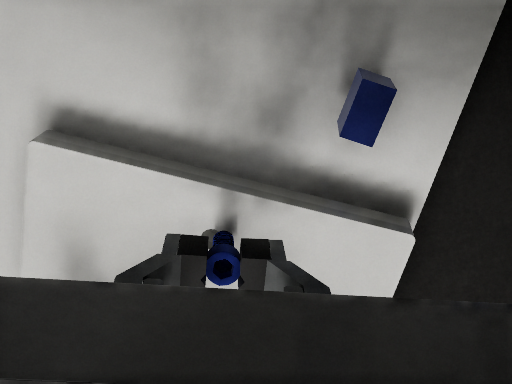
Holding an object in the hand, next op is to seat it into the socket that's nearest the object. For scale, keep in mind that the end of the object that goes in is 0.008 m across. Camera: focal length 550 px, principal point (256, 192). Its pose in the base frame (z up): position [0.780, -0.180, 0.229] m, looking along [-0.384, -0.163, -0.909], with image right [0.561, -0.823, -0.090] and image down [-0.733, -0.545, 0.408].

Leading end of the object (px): (223, 239)
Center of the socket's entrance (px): (212, 239)
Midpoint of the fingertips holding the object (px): (223, 252)
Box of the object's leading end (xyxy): [212, 230, 233, 249]
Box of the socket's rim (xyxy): [200, 229, 223, 249]
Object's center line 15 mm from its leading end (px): (223, 254)
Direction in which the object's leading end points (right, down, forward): [-0.05, -0.26, 0.96]
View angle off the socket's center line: 31°
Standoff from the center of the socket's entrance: 2.5 mm
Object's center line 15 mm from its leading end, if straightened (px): (217, 260)
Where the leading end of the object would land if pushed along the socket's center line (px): (224, 236)
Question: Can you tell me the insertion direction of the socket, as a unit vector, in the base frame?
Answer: [0.00, 0.00, -1.00]
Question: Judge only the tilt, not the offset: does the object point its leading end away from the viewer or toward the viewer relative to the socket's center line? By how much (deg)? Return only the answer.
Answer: 11° away
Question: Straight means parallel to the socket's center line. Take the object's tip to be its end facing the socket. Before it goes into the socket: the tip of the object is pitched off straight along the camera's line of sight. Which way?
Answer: Away from the lens
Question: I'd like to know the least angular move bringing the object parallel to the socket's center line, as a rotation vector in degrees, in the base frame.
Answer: [-2, -12, 0]
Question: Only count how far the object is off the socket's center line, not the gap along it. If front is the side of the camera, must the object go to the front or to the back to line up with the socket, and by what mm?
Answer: To the back, 2.8 mm.
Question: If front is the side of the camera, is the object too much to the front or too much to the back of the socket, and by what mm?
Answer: Too much to the front, 2.8 mm.
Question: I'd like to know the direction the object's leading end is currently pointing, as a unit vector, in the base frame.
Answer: [-0.21, 0.03, -0.98]
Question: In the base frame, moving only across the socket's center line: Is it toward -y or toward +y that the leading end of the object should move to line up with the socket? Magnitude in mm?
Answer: 3.2 mm +y
